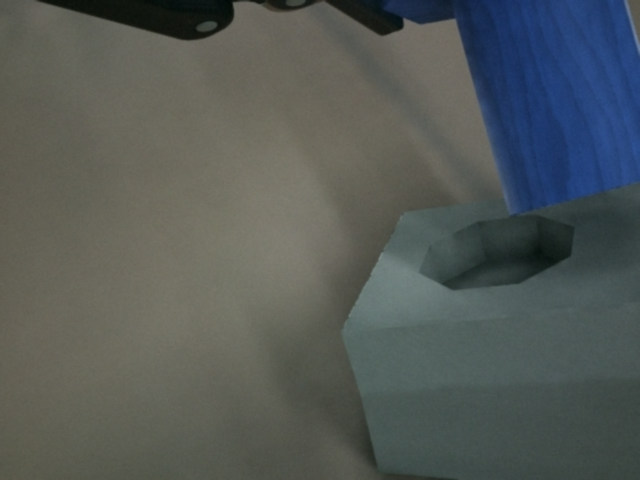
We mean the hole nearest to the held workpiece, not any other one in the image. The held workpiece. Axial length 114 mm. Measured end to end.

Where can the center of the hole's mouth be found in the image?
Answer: (496, 250)
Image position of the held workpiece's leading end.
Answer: (591, 194)
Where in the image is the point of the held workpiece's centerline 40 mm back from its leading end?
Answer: (543, 19)
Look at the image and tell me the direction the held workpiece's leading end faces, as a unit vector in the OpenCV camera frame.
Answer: [0.26, 0.97, -0.03]
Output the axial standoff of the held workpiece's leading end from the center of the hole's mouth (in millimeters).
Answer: 9.9 mm
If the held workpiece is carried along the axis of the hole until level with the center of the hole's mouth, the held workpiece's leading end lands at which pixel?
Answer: (599, 234)
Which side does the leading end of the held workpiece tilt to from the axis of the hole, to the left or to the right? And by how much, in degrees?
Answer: Right, 3.7 deg
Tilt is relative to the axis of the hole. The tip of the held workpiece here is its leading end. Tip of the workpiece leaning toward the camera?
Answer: Yes
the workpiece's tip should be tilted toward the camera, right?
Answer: no
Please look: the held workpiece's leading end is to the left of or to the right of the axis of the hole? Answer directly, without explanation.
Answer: Right
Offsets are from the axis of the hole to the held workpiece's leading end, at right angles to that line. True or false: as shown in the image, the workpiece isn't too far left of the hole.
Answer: True
